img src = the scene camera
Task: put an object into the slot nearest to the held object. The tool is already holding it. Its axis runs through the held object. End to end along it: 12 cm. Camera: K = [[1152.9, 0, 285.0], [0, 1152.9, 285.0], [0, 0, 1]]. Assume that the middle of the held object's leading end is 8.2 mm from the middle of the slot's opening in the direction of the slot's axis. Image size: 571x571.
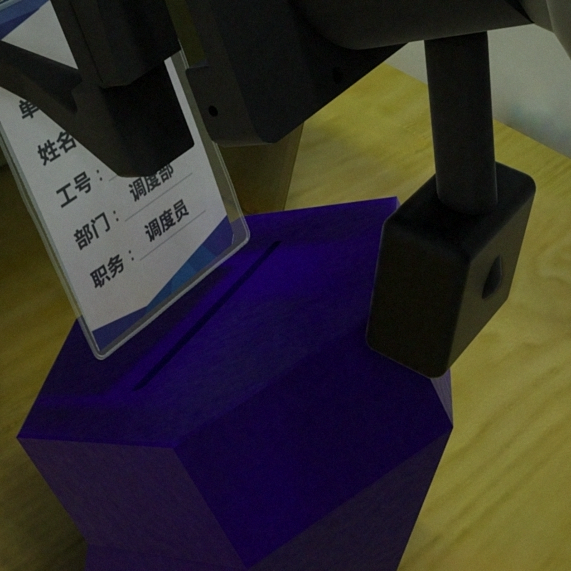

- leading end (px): (180, 298)
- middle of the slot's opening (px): (212, 310)
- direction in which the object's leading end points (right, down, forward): [0.31, 0.87, 0.39]
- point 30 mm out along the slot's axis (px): (167, 230)
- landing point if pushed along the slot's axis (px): (192, 319)

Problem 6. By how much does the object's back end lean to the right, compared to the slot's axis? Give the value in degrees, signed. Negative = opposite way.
7.4

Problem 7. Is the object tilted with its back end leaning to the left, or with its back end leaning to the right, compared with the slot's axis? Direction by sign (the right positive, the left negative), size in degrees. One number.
7.4

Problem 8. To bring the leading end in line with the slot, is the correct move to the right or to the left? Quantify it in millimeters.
6.9 mm right

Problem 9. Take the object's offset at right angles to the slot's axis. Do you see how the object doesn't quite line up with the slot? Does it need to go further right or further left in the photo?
It needs to go further right.
